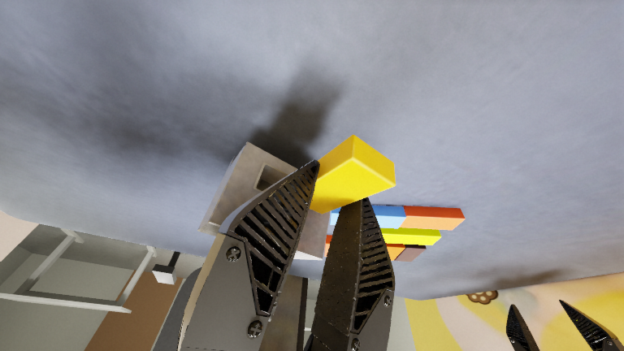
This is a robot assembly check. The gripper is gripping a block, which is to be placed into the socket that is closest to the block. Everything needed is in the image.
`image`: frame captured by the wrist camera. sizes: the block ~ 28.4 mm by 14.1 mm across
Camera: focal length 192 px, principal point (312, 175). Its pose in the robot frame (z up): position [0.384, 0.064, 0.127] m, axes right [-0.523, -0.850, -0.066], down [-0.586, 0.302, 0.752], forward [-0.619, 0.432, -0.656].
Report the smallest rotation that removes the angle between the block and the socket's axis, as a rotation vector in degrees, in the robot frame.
[-3, -2, -2]

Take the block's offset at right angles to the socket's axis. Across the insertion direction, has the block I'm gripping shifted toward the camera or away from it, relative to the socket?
It has shifted away from the camera.

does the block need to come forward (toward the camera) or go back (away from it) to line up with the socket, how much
forward, 5.3 mm

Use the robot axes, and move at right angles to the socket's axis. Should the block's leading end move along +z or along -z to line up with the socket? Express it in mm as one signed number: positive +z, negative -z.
-6.0

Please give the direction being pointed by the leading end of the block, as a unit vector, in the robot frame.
[-0.39, 0.91, -0.16]

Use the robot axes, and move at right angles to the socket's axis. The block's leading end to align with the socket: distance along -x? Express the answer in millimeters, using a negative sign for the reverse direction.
-13.8

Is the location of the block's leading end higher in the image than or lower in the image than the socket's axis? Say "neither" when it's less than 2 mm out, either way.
Lower

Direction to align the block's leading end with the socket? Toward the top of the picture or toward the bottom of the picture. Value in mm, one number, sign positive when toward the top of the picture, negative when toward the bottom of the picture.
14.6

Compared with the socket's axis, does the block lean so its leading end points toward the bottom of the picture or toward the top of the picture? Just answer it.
Down

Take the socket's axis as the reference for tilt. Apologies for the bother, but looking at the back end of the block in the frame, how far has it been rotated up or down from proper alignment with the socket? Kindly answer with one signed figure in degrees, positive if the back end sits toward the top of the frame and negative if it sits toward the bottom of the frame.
+4°

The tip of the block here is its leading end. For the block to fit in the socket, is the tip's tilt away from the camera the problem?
No

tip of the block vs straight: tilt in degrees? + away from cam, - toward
-2°

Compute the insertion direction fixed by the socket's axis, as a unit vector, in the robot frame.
[-0.36, 0.91, -0.23]

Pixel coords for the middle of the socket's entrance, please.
(282, 186)

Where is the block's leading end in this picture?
(306, 197)

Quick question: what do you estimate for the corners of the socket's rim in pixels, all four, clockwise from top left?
(265, 164), (304, 184), (298, 207), (255, 188)

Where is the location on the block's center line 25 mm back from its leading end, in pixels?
(330, 184)

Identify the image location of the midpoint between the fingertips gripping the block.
(335, 174)

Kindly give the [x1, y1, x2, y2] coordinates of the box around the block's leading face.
[285, 179, 324, 214]

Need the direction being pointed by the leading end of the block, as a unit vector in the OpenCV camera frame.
[-0.56, 0.38, 0.74]

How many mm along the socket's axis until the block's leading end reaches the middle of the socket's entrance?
13.2 mm

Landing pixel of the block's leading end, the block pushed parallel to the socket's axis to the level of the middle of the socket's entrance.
(296, 201)

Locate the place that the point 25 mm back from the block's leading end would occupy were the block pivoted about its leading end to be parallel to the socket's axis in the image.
(330, 187)

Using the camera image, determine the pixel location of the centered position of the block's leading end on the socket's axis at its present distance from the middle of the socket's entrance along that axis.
(291, 180)
